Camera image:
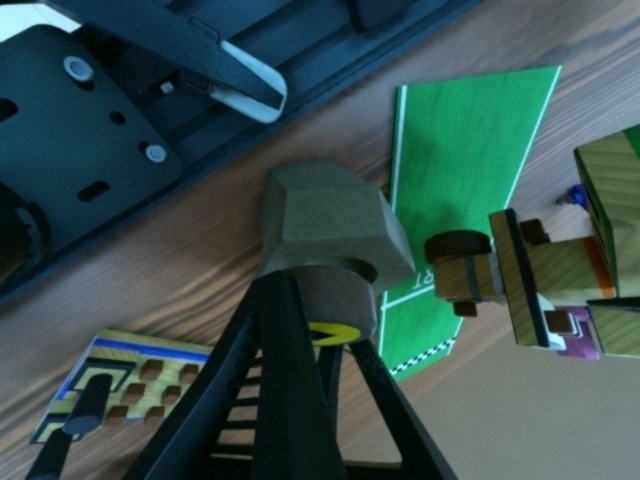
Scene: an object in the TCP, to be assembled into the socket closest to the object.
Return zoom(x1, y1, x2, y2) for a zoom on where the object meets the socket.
zoom(120, 110, 410, 400)
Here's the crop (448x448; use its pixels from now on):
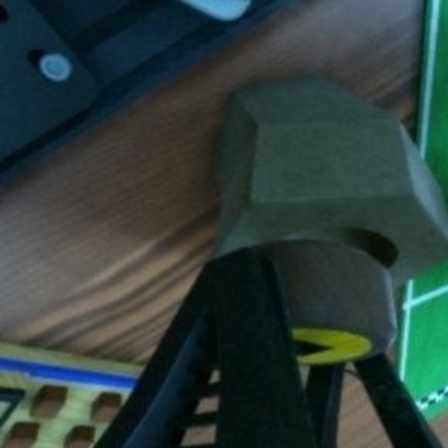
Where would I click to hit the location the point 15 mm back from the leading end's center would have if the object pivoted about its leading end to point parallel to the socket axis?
[299, 328]
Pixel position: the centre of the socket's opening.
[333, 259]
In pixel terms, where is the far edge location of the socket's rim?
[331, 283]
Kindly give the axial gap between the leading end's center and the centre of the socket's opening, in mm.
21.8 mm
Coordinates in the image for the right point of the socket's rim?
[397, 258]
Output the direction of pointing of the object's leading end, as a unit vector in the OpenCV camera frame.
[-0.01, -0.82, 0.58]
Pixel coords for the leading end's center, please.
[300, 277]
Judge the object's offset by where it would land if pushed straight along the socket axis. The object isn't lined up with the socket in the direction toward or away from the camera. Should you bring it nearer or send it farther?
Farther
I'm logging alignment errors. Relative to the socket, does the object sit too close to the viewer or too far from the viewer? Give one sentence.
It sits too close to the viewer.
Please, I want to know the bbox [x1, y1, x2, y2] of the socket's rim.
[268, 226, 398, 283]
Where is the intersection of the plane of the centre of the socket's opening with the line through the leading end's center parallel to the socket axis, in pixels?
[300, 215]
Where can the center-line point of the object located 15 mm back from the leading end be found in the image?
[299, 328]
